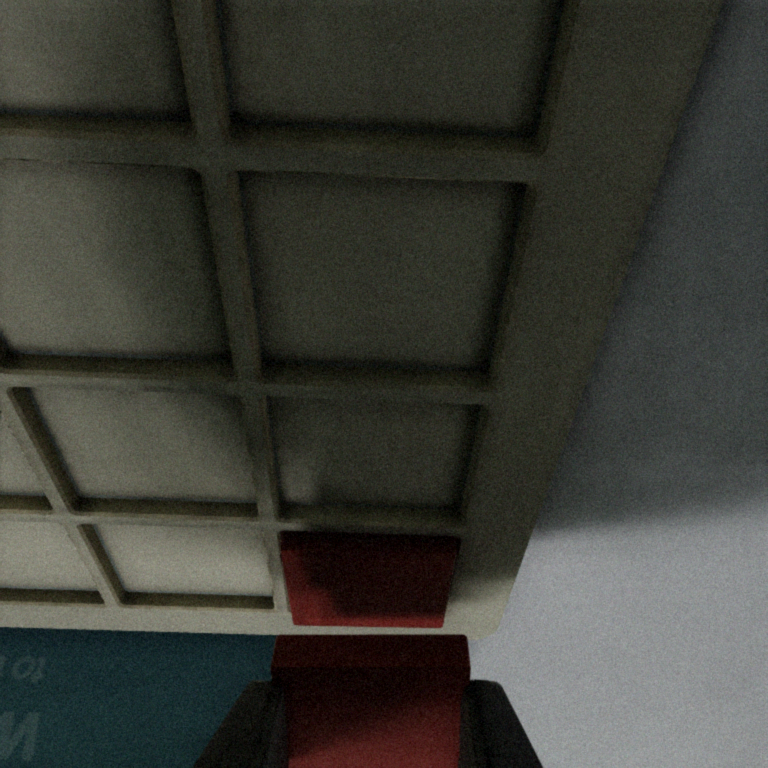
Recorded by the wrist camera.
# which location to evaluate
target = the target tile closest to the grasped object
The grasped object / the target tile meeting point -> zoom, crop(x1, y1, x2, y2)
crop(200, 448, 520, 768)
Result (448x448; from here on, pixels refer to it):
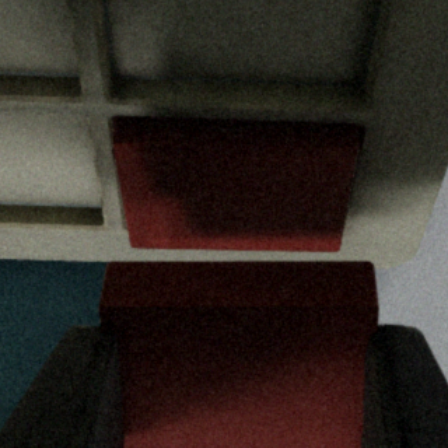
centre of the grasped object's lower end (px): (242, 349)
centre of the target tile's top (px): (235, 203)
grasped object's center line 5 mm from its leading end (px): (241, 395)
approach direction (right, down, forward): [0.01, -0.73, 0.68]
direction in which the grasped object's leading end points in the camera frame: [0.01, -0.48, 0.88]
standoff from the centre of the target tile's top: 15.9 mm
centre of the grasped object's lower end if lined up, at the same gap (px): (231, 351)
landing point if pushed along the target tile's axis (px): (245, 201)
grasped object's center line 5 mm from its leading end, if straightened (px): (241, 403)
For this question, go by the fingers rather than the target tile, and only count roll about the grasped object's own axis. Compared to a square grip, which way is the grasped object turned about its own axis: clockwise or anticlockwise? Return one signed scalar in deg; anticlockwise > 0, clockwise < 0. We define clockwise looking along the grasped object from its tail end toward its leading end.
2.0
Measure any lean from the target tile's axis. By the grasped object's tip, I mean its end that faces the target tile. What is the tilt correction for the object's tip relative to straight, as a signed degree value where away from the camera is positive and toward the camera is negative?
-18.8°
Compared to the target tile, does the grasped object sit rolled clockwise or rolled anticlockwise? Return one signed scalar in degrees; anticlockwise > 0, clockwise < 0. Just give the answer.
1.9
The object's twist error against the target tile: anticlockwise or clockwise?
The twist error is anticlockwise.
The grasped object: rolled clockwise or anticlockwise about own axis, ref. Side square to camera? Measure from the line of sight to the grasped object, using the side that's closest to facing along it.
anticlockwise
